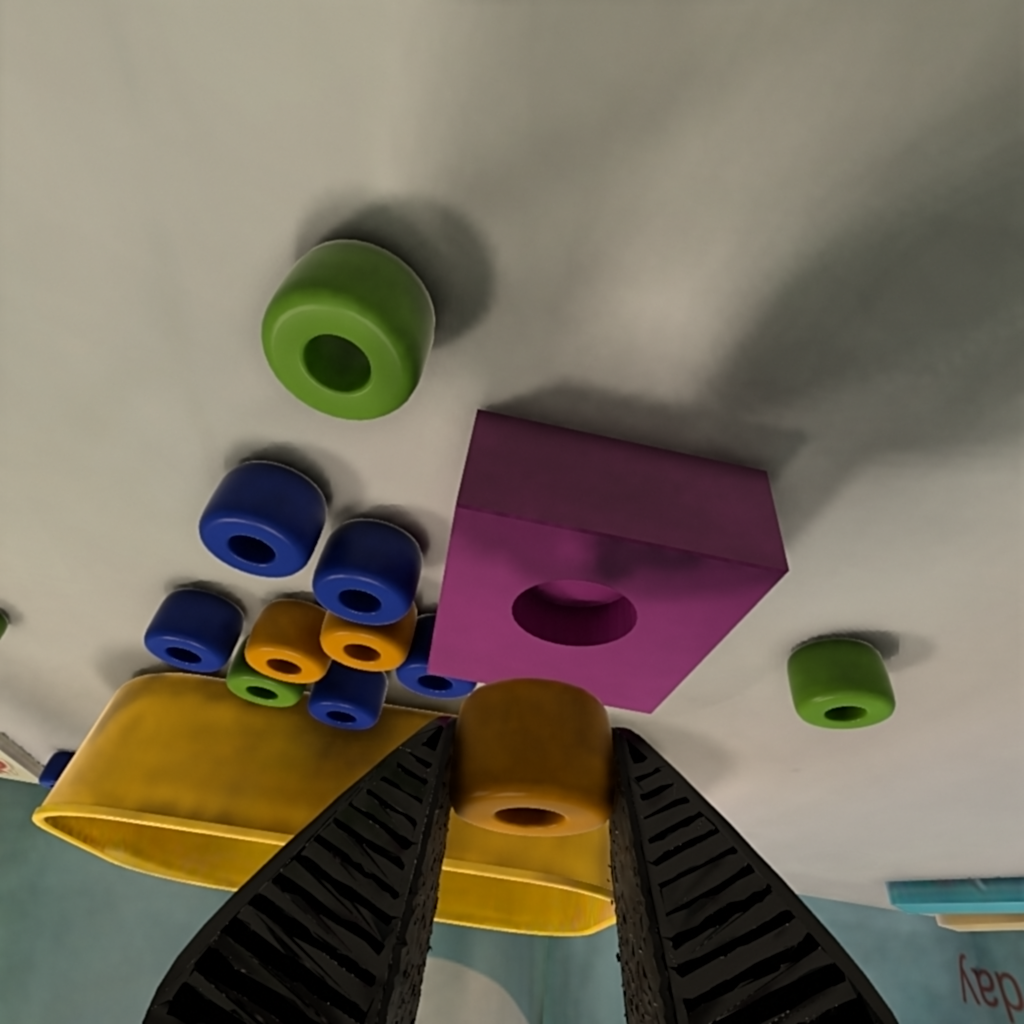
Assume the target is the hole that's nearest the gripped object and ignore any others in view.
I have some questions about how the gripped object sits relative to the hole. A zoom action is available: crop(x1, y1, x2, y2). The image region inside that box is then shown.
crop(310, 410, 770, 870)
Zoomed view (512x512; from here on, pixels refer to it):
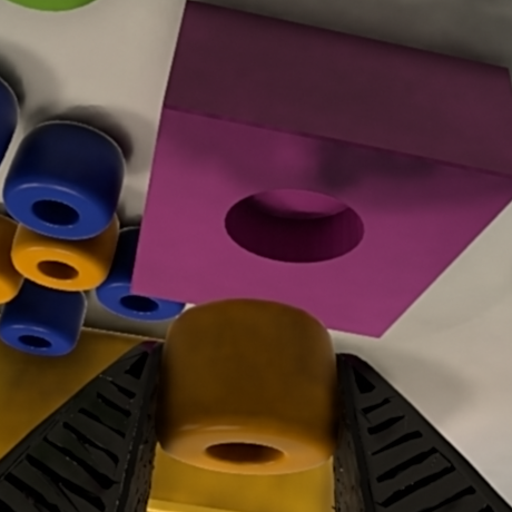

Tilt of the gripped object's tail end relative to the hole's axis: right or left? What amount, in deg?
2.7° right

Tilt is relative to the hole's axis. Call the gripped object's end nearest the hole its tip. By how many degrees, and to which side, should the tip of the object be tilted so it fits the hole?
2.7° to the right

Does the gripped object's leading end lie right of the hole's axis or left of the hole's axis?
left

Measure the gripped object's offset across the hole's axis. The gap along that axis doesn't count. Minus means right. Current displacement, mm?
7 mm

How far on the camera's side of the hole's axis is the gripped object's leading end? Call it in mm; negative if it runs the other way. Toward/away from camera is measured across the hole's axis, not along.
14
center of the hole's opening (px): [293, 229]
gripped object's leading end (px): [249, 329]
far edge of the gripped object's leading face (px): [249, 359]
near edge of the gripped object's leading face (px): [250, 293]
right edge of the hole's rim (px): [364, 235]
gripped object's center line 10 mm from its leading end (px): [247, 391]
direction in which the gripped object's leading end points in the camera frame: [0.06, -0.75, 0.65]
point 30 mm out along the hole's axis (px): [286, 374]

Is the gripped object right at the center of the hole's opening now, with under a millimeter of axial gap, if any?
no
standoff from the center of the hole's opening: 28 mm
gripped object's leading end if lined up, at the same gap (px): [286, 364]
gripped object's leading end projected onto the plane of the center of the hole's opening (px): [262, 189]
